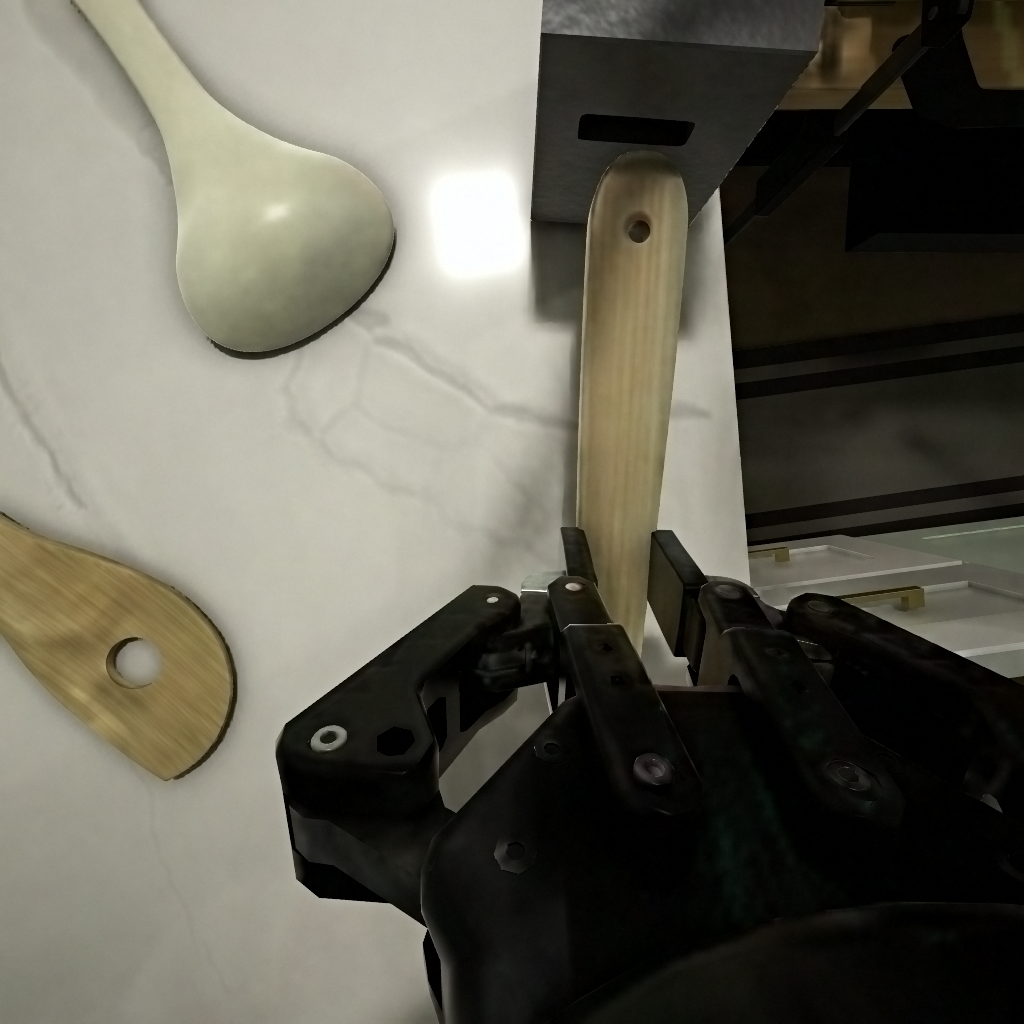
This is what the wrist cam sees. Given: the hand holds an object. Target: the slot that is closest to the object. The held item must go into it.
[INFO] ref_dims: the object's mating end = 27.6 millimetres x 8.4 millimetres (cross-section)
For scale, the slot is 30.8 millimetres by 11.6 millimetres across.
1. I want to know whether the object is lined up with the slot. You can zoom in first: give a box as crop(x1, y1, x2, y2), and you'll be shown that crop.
crop(340, 0, 870, 530)
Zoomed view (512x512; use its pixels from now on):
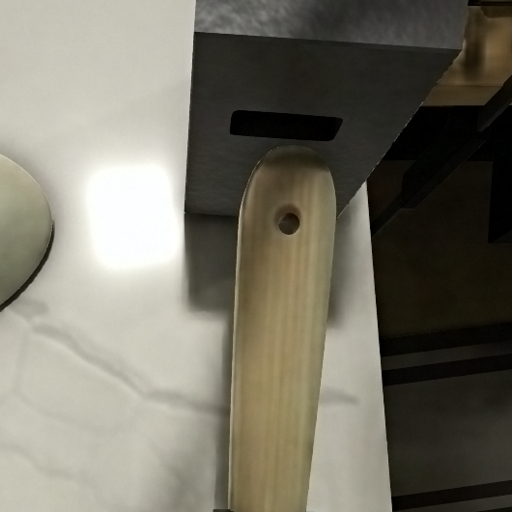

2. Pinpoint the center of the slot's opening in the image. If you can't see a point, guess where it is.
[284, 126]

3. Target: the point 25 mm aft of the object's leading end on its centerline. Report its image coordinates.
[284, 242]

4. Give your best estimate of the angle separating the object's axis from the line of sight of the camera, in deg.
66

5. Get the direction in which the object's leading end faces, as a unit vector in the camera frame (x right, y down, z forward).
[0.05, -0.98, -0.17]

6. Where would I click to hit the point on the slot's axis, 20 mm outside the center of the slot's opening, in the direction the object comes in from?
[278, 200]

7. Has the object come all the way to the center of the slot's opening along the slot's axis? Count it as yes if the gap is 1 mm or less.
no

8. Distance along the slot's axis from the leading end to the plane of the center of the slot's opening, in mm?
5.3 mm

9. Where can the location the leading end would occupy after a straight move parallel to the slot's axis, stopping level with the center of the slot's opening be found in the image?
[293, 130]

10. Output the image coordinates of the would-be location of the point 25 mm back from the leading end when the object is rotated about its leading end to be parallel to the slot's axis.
[284, 240]

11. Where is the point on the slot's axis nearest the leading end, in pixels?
[282, 146]

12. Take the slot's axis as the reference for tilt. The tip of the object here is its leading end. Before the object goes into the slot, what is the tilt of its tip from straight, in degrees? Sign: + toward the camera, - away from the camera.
+4°

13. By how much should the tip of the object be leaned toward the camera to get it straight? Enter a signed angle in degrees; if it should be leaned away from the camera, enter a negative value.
-4°

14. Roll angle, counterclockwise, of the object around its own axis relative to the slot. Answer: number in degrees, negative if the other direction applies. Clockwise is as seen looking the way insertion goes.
-1

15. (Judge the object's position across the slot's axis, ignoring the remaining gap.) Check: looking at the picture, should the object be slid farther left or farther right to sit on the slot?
Farther left

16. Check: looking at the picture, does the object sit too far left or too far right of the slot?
Too far right

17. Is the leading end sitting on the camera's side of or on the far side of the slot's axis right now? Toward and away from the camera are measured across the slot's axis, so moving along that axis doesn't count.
far side

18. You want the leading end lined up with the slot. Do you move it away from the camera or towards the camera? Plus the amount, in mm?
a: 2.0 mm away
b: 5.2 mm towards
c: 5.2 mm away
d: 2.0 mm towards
d
